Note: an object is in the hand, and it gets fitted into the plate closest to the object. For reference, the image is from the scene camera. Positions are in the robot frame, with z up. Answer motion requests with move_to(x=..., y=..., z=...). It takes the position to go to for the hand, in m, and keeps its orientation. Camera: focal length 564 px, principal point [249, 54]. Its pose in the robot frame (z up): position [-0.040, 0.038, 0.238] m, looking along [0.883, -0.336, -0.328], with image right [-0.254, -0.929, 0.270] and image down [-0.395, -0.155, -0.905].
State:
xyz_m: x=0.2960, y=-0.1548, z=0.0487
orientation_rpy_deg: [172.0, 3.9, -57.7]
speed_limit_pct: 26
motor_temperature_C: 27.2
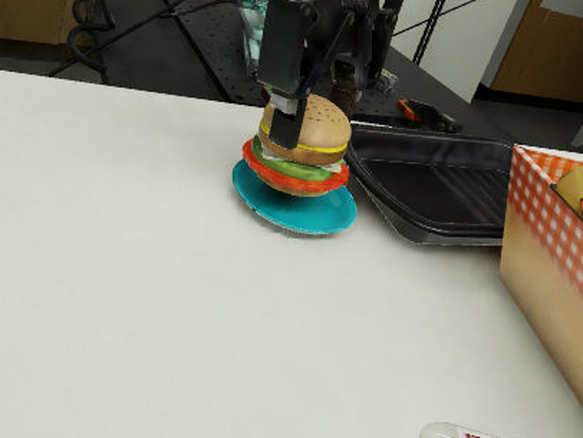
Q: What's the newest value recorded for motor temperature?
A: 27.2 C

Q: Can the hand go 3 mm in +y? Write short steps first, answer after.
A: Now at x=0.2960, y=-0.1548, z=0.0487
Move by x=0.0000, y=0.0030, z=0.0000
x: 0.2960 + 0.0000 = 0.2960
y: -0.1548 + 0.0030 = -0.1518
z: 0.0487 + 0.0000 = 0.0487
=> move_to(x=0.2960, y=-0.1518, z=0.0487)
